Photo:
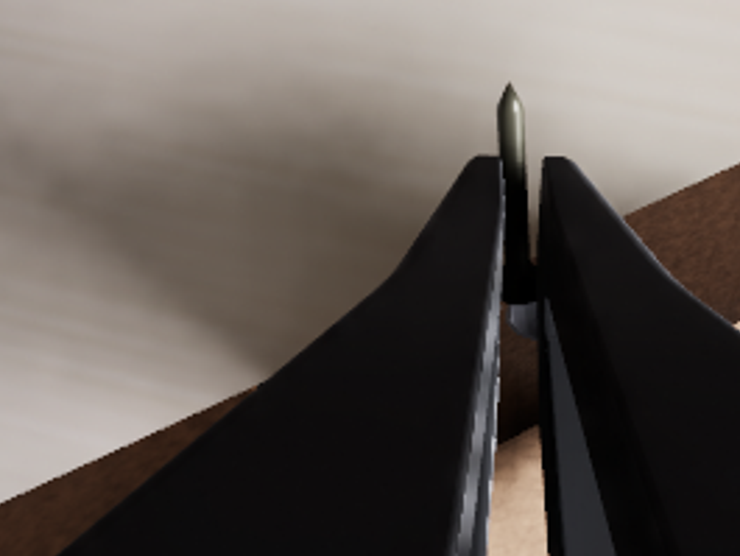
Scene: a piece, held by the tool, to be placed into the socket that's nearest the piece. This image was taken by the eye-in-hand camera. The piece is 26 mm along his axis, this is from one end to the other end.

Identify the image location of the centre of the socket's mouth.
(549, 310)

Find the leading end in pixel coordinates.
(518, 286)

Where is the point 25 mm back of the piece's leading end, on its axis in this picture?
(509, 86)

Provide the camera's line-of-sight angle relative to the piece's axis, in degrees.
50°

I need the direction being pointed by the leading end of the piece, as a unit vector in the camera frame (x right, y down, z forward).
[0.07, 0.88, 0.47]

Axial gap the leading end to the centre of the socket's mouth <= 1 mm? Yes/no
No

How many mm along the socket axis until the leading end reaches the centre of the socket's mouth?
7 mm

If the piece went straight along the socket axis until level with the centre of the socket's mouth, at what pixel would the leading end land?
(528, 336)

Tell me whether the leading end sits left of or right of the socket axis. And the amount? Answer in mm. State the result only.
Left, 3 mm

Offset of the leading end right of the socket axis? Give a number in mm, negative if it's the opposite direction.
-3

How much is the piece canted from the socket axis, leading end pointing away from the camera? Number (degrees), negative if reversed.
2

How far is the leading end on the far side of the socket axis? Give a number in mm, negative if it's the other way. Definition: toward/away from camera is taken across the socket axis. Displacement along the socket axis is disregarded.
-4

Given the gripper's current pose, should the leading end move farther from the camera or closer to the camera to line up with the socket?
Farther

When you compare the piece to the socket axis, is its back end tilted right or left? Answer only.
Right

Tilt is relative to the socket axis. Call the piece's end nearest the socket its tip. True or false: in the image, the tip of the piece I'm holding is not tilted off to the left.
False
